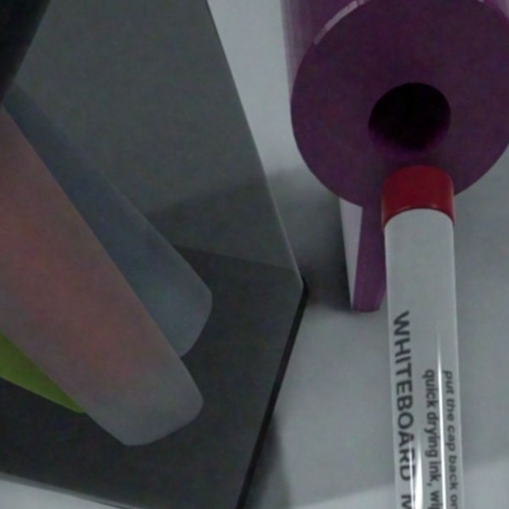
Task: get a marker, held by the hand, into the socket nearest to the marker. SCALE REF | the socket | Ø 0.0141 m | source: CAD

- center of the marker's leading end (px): x=416, y=188
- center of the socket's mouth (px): x=409, y=124
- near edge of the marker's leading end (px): x=412, y=164
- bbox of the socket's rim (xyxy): [367, 82, 450, 160]
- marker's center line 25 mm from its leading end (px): x=422, y=325
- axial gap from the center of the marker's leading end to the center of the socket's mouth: 6.0 mm
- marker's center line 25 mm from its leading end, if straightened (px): x=435, y=313
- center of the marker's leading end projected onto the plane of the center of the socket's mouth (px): x=412, y=160
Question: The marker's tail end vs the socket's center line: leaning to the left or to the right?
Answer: left
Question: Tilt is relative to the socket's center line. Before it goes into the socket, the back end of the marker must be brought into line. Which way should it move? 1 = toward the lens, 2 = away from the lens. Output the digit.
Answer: 1
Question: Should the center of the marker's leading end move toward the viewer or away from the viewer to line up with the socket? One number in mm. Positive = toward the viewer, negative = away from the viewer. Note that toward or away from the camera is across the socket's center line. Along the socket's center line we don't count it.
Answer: 7.1
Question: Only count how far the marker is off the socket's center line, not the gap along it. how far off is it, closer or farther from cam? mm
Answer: farther, 7.1 mm
